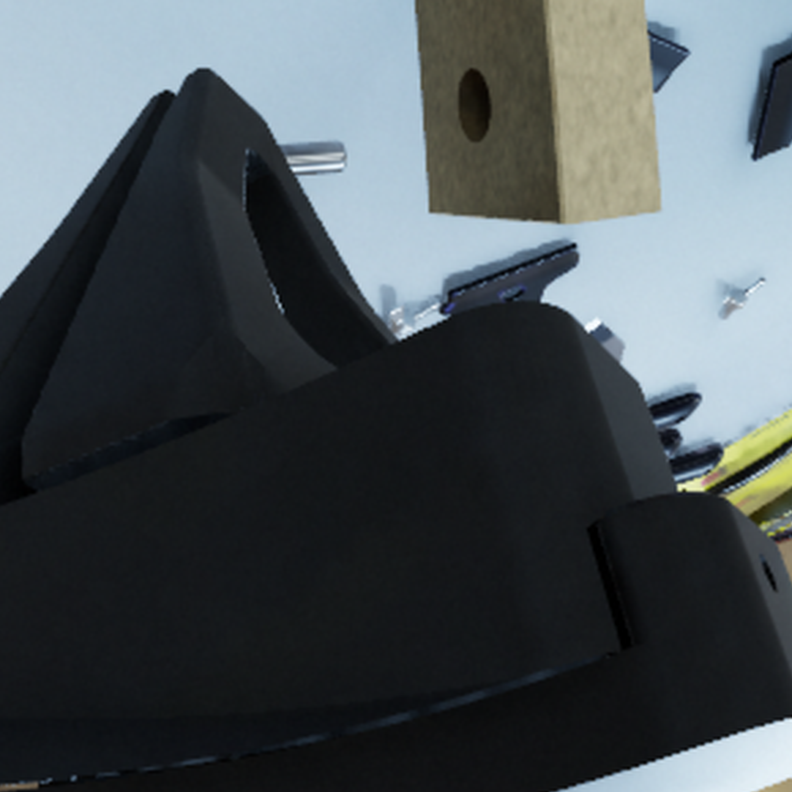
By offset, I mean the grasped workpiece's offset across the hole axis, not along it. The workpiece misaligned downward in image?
Yes
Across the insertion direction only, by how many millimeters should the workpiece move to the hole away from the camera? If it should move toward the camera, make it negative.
+12.1 mm
